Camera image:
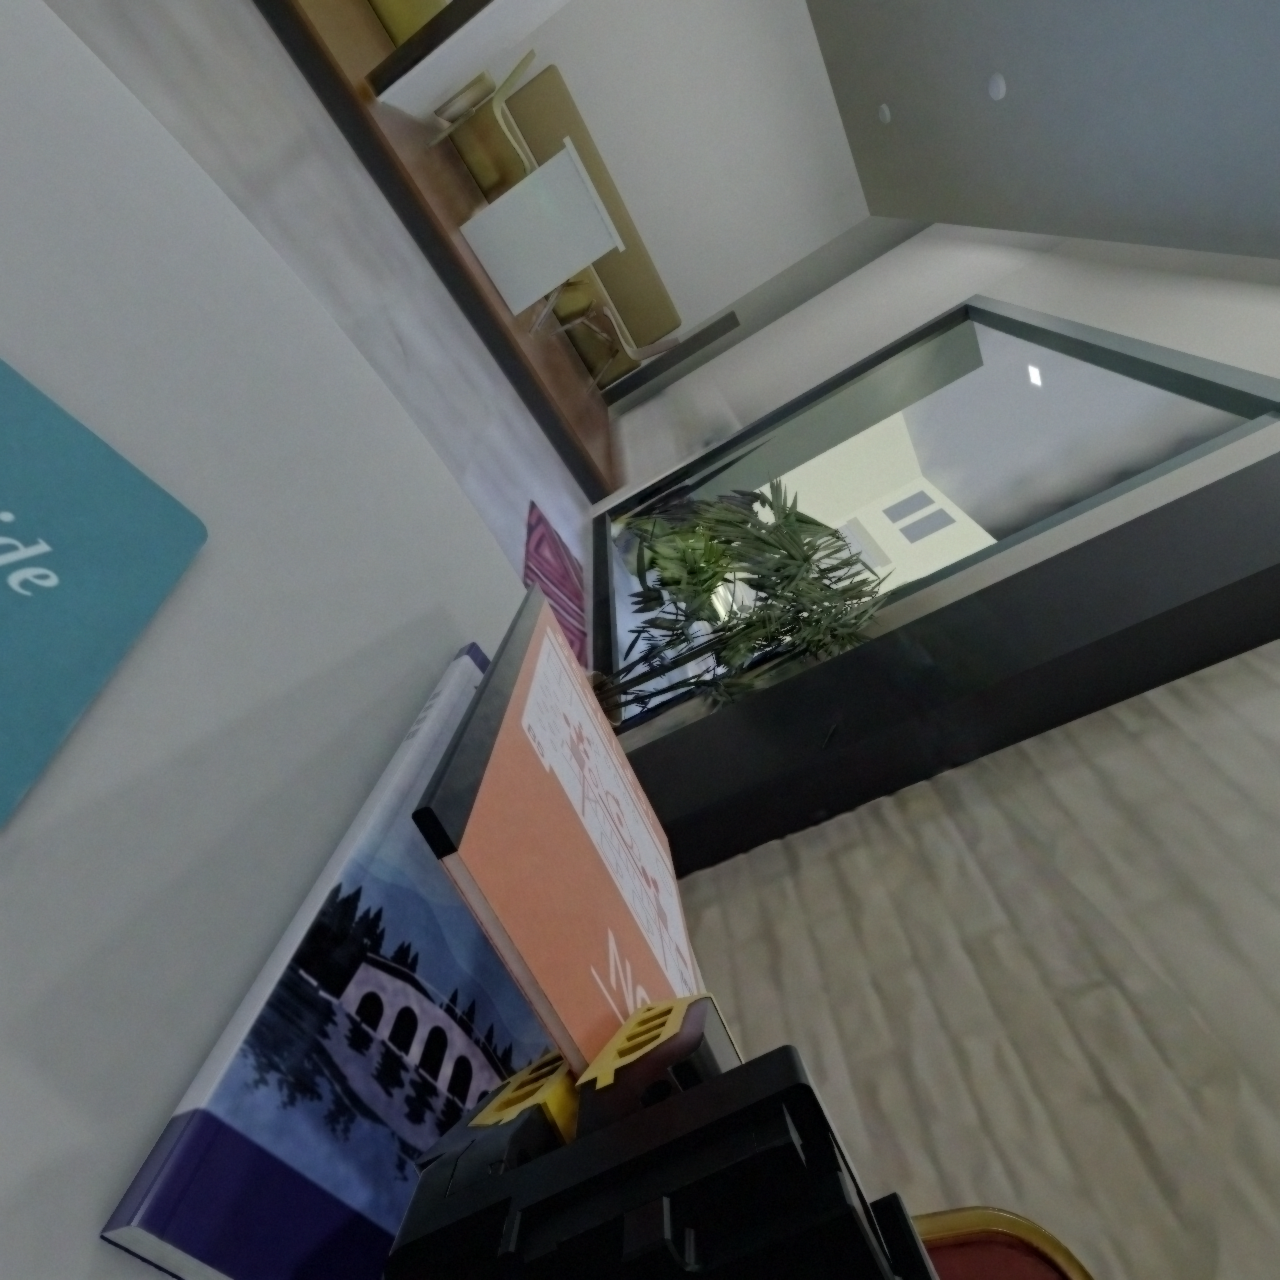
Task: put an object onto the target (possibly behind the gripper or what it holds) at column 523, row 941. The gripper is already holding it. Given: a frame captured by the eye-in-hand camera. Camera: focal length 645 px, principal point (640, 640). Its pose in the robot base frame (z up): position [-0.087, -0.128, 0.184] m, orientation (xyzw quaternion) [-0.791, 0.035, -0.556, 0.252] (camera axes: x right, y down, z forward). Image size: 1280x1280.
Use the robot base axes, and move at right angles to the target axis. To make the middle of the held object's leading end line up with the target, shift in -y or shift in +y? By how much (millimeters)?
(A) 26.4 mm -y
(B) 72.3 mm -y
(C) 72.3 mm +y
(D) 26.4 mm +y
A
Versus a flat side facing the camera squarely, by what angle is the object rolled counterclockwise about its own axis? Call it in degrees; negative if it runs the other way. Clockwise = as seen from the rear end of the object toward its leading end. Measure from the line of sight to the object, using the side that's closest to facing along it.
+29
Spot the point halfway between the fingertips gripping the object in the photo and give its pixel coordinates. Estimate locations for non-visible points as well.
(636, 1039)
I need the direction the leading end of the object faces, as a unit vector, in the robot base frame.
[-0.22, -0.05, -0.97]
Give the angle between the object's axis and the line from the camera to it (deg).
78°
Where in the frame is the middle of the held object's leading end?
(605, 834)
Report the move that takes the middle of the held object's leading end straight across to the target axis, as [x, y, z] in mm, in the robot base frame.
[13.2, -26.4, 0.0]
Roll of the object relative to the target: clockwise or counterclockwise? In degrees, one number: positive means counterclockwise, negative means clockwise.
-8
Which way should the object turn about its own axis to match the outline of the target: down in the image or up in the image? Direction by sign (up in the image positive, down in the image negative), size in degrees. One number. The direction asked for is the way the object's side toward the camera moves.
-8
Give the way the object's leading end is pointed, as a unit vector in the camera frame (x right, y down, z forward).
[-0.91, 0.42, 0.04]
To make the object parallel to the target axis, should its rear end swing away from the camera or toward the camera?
toward
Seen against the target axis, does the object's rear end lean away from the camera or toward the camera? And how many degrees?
away, 13°
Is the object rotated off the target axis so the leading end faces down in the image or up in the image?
down
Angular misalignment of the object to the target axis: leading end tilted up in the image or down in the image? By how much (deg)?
down, 2°
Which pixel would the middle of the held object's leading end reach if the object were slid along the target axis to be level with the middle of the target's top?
(490, 883)
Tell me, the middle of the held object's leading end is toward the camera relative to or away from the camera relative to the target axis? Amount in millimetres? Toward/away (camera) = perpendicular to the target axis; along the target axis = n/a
toward, 11.4 mm
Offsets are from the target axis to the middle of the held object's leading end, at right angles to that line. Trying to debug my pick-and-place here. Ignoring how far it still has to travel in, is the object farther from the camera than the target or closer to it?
Closer
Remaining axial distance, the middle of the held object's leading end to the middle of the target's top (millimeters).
58.4 mm
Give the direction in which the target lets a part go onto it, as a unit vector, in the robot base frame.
[0.00, 0.00, -1.00]
